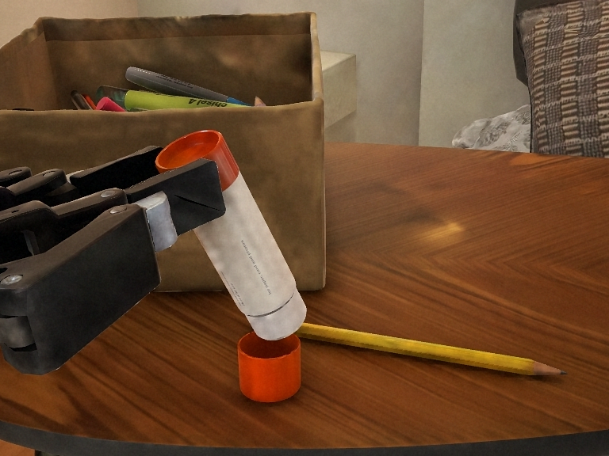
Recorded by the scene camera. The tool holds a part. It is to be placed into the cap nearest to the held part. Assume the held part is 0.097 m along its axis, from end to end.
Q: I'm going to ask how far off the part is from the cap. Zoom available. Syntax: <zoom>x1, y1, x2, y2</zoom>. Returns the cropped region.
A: <zoom>140, 130, 440, 430</zoom>
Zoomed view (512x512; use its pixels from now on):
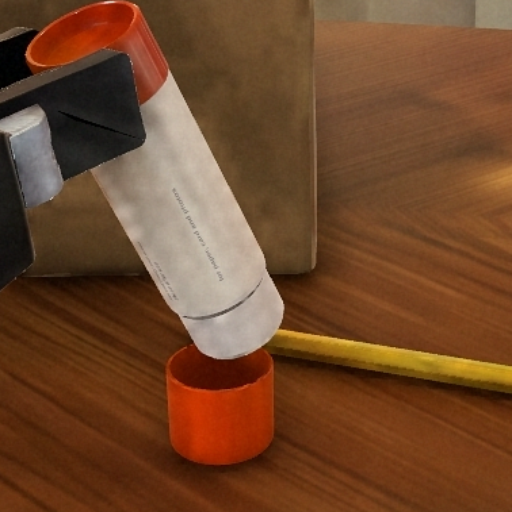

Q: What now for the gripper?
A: Swing the part's tail end 21 degrees to the right and 10 degrees further from the camera, pivoting on its leading end. Move the part 6.5 mm to the left and 2.0 mm nearer to the camera. Then slide it straight in.
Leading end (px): (243, 330)
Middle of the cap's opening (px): (219, 364)
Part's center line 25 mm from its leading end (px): (204, 259)
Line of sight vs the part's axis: 53 degrees
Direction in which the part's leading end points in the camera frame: [0.37, 0.75, 0.54]
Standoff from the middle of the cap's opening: 8.9 mm
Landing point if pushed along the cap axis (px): (244, 359)
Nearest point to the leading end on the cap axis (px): (218, 335)
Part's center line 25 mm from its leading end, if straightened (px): (240, 243)
